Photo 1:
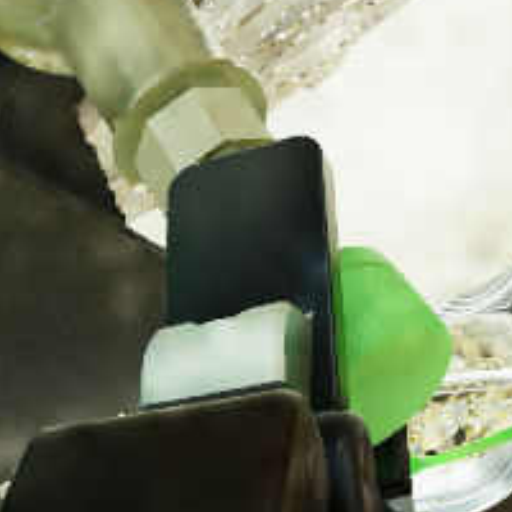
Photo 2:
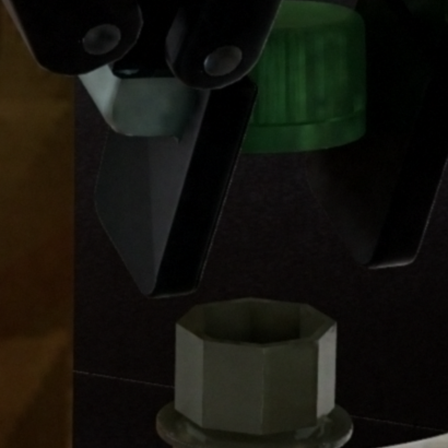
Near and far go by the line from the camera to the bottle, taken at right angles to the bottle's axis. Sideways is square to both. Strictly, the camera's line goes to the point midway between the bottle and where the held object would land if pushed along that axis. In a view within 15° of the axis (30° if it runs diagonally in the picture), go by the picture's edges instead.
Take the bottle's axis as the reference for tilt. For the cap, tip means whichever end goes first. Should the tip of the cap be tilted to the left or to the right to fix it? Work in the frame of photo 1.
The tip should be tilted to the right.

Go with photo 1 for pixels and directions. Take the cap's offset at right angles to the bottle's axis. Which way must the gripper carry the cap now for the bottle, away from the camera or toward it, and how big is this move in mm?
Toward the camera, 0.9 mm.
